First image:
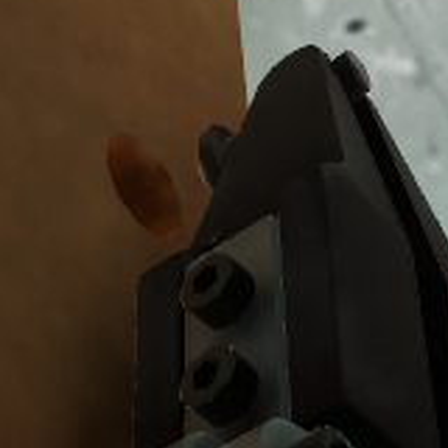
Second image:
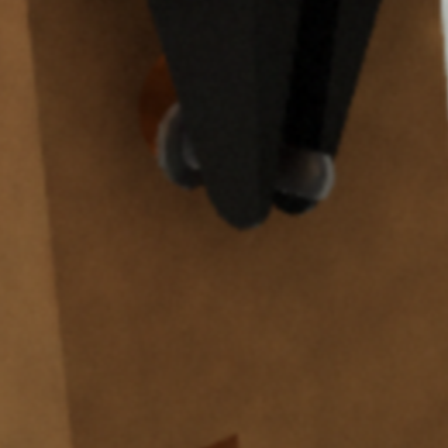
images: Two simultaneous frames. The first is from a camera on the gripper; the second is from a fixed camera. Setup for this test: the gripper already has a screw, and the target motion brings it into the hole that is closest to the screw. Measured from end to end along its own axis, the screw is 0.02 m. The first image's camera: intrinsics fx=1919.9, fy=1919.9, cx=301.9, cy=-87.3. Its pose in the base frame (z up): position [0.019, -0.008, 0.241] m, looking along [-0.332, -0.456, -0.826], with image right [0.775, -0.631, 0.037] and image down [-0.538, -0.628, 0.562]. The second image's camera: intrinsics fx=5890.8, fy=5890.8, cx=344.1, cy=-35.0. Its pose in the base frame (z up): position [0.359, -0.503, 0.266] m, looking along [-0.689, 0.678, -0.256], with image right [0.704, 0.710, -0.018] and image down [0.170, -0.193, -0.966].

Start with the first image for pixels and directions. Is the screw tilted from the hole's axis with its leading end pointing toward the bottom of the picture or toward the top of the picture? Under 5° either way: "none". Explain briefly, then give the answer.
Leading end at (214, 177)
10 mm back along its center line: (290, 128)
If it were straight, that would be at (290, 128)
The difference has a component of 0.4 px toward the bottom of the picture
At about 9.98 px/mm, that's 0.4 / 9.98 = 0.0 mm
Its tail end leans asin(0.0 / 10) = 0° that way
Final answer: none
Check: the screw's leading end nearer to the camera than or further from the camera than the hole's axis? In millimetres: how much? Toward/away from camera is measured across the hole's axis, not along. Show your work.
The first image: leading end at (214, 177), hole at (144, 185)
The second image: leading end at (177, 139), hole at (178, 104)
Let g be the gap along the axis, d the offset away from the first image's camera, and s the offset downward in the first image
s ≈ 3.2 mm
In the first image it looks 6.4 mm out along the axis: 0.89 g + 0.47 d = 6.4
In the second image it looks 3.4 mm across the axis (down is positive): 0.98 d - 0.19 s = 3.4
Solving: g = 5.0 mm, d = 4.1 mm
Final answer: further, 4.1 mm
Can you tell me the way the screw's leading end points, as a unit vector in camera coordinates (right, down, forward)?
[-0.78, 0.53, 0.33]
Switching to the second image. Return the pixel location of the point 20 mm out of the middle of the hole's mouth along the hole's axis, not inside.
(313, 141)
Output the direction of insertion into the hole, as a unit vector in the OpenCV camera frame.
[-0.70, -0.17, 0.69]
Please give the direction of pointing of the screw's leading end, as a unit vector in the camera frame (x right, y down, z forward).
[-0.70, -0.17, 0.69]
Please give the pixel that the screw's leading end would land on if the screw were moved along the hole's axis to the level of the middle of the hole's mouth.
(144, 129)
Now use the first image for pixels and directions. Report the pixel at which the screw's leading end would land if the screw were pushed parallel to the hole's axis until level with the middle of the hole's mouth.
(177, 201)
